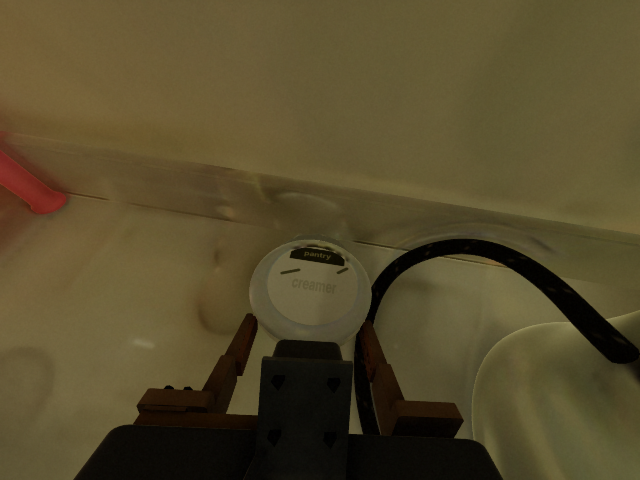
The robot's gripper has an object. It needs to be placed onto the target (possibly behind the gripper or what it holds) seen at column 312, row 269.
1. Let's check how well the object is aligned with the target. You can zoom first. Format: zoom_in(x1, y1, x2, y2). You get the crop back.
zoom_in(160, 130, 470, 440)
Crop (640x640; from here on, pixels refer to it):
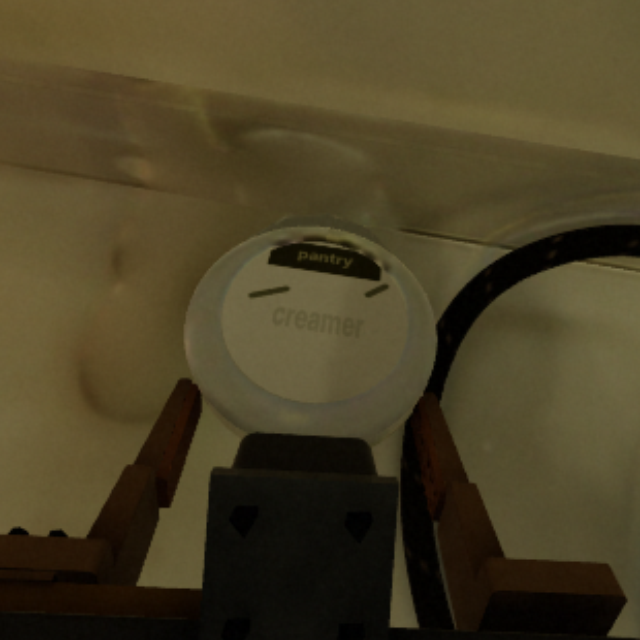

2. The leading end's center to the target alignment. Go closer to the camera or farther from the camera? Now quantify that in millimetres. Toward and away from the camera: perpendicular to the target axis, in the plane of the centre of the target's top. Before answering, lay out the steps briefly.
Leading end at [312, 337], target at [315, 288]
Gap along the axis ≈ 18.6 mm
Pushed straight on, it lands at [311, 351]
Its miss has a component of 62.7 px closer to the camera
Scale that way ≈ 2.22 px/mm
Offset = 62.7 / 2.22 = 28.2 mm
=> farther, 28.2 mm

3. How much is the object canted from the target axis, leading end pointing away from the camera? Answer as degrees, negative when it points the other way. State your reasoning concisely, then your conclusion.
Leading end at [312, 337]
10 mm back along its center line: [314, 323]
If it were straight, that would be at [313, 328]
The difference has a component of 5.0 px farther from the camera
At about 2.66 px/mm, that's 5.0 / 2.66 = 1.9 mm
Its rear end leans asin(1.9 / 10) = 11° that way, so its leading end points closer to the camera
=> -11
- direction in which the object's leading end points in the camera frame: [-0.07, 0.67, 0.74]
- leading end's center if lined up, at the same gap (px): [317, 270]
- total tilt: 11°
